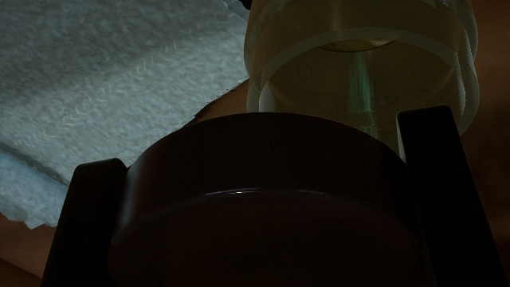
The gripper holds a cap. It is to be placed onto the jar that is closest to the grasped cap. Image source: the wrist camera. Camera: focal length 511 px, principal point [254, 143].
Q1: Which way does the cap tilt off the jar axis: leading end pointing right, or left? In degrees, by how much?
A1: Left, 5 deg
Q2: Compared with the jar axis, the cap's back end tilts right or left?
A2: Right
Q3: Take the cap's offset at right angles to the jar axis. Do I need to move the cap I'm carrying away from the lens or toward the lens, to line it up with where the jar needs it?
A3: I need to move it toward the lens.
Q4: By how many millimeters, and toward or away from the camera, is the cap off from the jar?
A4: 0.8 mm away from the camera.
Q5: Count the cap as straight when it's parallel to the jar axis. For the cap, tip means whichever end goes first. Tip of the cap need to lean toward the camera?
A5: Yes
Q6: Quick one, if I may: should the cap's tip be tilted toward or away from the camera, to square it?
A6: Toward
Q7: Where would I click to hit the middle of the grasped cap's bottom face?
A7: [268, 211]
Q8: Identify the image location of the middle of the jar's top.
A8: [358, 114]
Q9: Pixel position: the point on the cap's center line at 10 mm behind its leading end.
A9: [268, 271]
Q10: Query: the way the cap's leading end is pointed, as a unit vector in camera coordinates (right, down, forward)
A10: [0.02, -0.75, 0.66]
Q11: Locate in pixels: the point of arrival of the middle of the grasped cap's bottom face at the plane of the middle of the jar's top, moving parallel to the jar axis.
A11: [276, 115]
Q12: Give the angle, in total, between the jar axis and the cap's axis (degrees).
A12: 7 deg
